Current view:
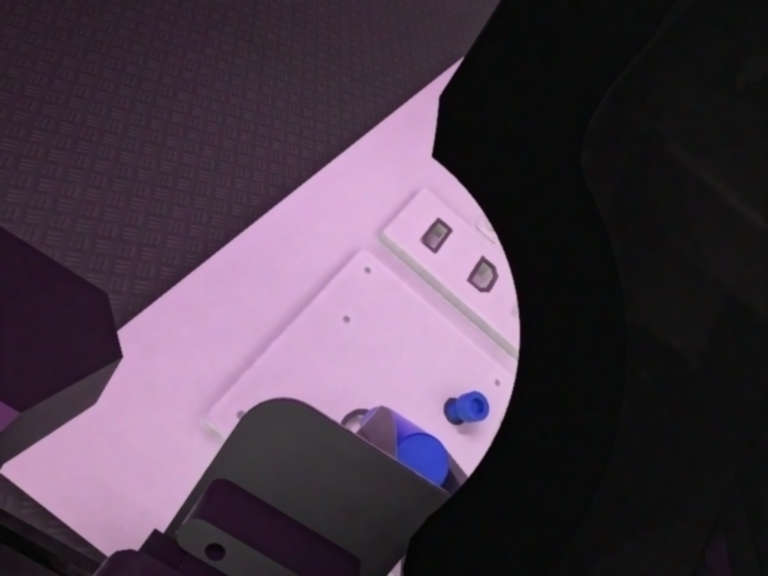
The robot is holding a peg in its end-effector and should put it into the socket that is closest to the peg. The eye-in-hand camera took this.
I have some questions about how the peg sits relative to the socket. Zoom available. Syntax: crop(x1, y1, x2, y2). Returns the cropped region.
crop(310, 340, 510, 540)
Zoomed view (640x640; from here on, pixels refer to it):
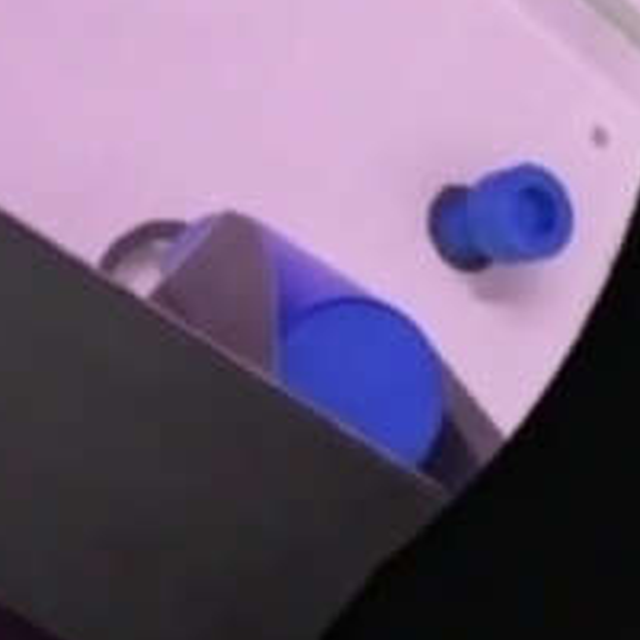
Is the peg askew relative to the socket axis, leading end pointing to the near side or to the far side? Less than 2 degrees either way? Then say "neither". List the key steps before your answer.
Leading end at (225, 281)
30 mm back along its center line: (288, 342)
If it were straight, that would be at (342, 252)
The difference has a component of 65.2 px to the near side
At about 9.17 px/mm, that's 65.2 / 9.17 = 7.1 mm
Its rear end leans asin(7.1 / 30) = 14° that way, so its leading end points to the far side
Final answer: Far side
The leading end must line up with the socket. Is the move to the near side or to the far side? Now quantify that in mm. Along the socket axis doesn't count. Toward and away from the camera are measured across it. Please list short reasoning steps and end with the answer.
Leading end at (225, 281), socket at (166, 306)
Gap along the axis ≈ 23.4 mm
Pushed straight in, it lands at (157, 298)
Its miss has a component of 6.9 px to the near side
Scale that way ≈ 7.06 px/mm
Offset = 6.9 / 7.06 = 1.0 mm
Final answer: Far side, 1.0 mm
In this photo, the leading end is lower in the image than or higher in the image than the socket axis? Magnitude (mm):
Higher, 1.3 mm
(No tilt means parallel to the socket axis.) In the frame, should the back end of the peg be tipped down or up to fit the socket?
up
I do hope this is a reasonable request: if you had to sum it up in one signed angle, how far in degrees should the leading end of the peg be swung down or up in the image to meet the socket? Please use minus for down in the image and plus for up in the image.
-13°
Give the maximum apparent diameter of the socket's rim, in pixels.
137 px
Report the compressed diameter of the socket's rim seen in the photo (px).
120 px
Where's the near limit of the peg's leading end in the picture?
(158, 293)
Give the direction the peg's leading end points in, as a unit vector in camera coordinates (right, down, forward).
[-0.21, 0.15, 0.97]
